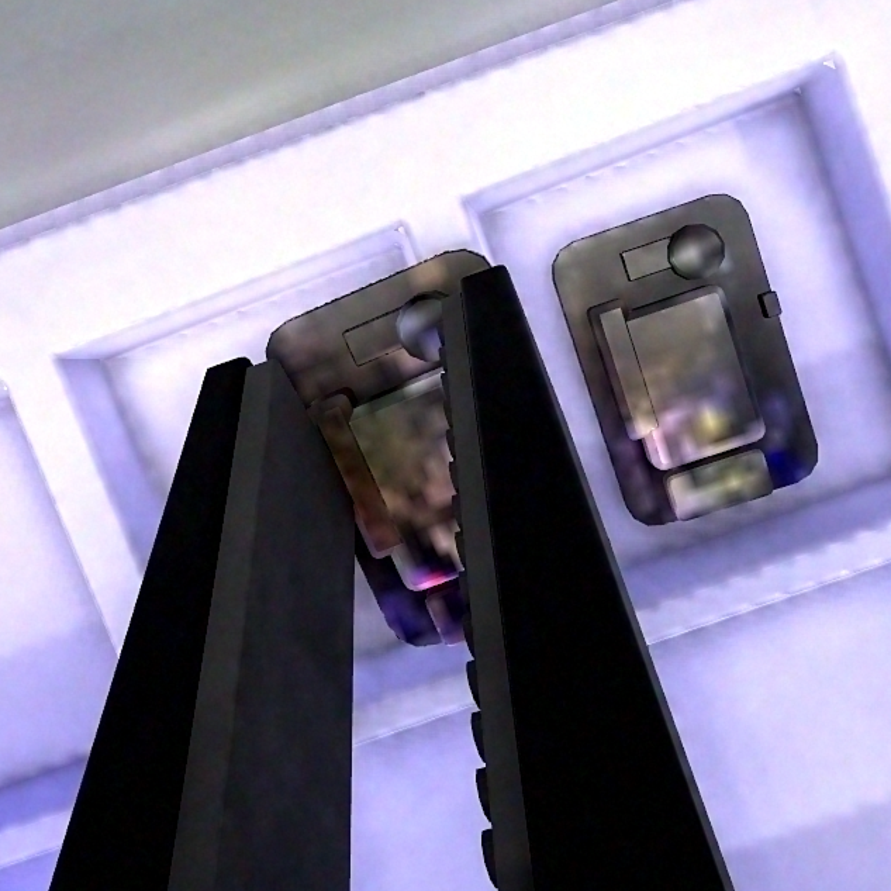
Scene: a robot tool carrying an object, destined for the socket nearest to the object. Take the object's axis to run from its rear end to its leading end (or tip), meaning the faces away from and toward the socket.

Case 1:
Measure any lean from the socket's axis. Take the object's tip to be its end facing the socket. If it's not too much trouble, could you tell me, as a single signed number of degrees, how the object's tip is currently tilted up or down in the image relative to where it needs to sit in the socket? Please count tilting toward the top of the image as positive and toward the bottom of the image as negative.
+7°

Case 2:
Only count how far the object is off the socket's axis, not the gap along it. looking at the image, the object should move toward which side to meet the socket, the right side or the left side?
the left side

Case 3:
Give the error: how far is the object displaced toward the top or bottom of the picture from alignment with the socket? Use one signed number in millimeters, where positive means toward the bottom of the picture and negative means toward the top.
-8.3 mm

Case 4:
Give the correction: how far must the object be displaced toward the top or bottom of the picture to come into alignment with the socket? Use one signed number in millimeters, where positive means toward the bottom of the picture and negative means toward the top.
+8.3 mm

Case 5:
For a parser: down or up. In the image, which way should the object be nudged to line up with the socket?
down

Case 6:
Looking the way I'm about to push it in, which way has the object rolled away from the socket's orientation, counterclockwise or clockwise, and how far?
Counterclockwise, 3°.

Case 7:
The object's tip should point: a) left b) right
a

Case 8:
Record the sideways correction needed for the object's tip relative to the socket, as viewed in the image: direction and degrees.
Left, 4°

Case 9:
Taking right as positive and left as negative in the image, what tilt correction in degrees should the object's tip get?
-4°

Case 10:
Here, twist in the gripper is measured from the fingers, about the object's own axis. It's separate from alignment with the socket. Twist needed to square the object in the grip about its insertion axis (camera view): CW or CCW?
CW
